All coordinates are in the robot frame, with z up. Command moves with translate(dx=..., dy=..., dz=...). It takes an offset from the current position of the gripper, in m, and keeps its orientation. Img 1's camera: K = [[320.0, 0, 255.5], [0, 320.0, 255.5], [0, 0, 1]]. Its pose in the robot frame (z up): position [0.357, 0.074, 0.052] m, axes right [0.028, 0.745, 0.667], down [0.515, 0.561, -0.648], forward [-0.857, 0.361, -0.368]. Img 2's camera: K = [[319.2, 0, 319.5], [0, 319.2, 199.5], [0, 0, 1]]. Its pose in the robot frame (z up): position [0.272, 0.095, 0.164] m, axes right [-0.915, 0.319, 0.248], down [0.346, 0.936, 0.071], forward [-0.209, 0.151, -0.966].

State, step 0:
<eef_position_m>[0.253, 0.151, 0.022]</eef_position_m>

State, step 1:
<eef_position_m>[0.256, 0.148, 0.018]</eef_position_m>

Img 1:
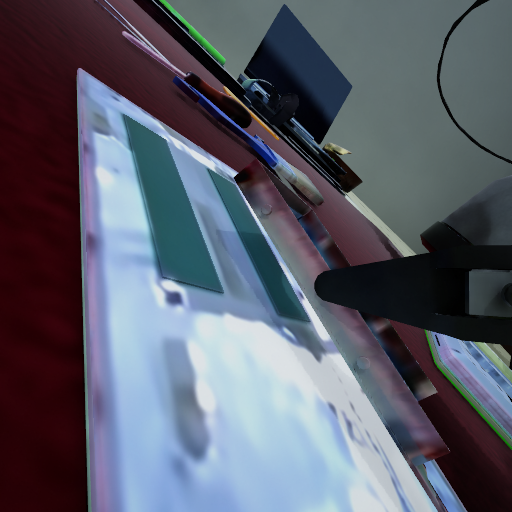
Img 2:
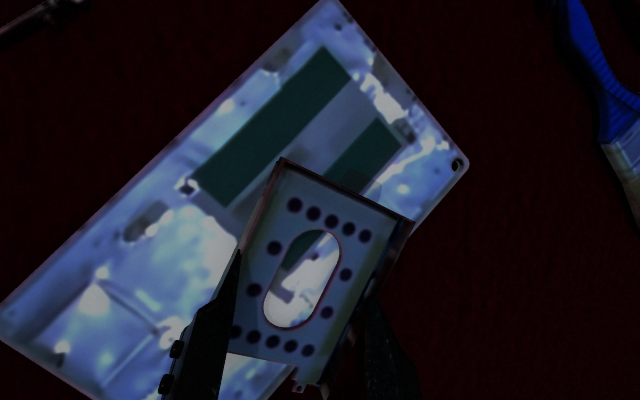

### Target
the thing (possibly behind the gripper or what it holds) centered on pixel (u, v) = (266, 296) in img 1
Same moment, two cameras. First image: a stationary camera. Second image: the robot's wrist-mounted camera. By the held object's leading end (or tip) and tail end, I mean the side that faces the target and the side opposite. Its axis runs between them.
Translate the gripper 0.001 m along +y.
translate(dx=0.000, dy=0.001, dz=0.000)
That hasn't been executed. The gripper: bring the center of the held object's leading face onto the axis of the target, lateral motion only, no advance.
translate(dx=0.004, dy=-0.030, dz=0.000)
